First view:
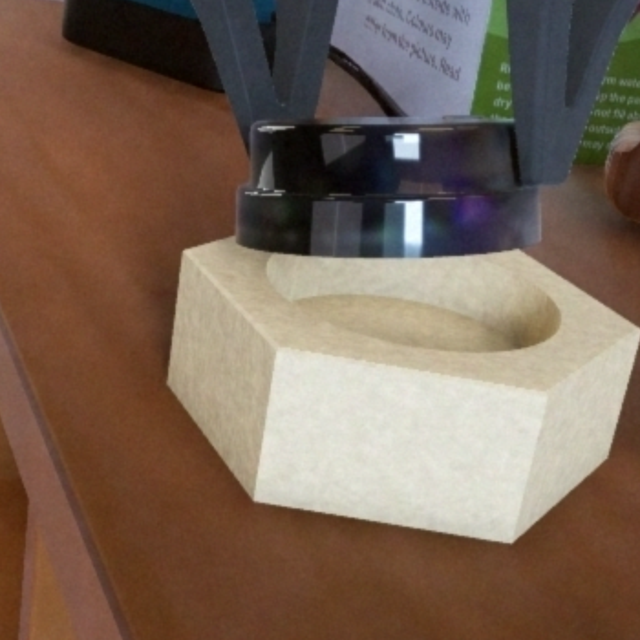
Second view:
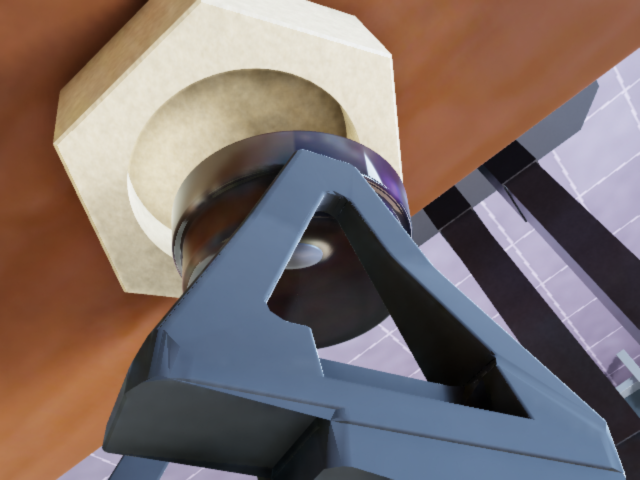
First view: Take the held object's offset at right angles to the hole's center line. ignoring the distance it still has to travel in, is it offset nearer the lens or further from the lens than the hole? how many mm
nearer the lens, 7.7 mm
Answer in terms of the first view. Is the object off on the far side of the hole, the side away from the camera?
No
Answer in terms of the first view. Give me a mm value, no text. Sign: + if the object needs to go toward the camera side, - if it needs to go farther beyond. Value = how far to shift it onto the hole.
-7.7
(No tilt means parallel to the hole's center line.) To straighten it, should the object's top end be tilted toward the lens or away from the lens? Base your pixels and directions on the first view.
Toward the lens, 11 degrees.
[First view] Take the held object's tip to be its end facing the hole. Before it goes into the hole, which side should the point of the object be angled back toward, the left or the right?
It should be angled back toward the left.
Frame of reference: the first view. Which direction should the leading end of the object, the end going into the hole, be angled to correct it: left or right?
left
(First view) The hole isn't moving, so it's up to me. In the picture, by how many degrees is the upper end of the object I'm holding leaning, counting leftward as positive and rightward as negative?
11°
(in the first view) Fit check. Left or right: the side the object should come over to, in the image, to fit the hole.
Right
